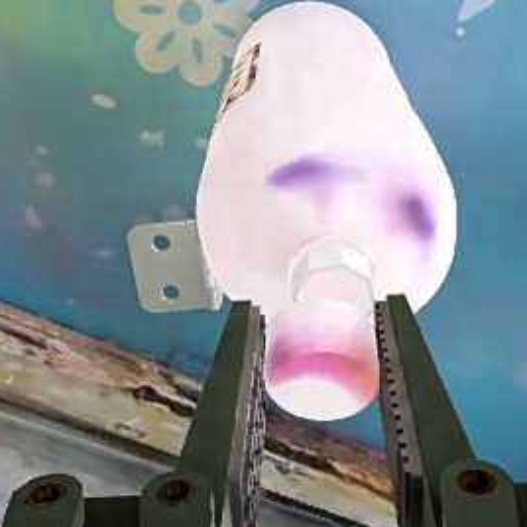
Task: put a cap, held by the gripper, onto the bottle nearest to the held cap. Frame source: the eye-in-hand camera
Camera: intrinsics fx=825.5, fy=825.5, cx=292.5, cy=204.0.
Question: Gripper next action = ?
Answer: Swing the cap's tail end 13.6° to the near side, pivoting on its leading end. Shift the cap 4 mm right and 3 mm to the near side. Then slide it straight on.
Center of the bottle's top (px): (334, 301)
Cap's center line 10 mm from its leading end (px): (321, 368)
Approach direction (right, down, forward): [0.01, -0.39, 0.92]
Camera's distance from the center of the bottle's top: 21.5 cm
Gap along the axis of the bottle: 12 mm
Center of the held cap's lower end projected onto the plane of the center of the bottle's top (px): (319, 312)
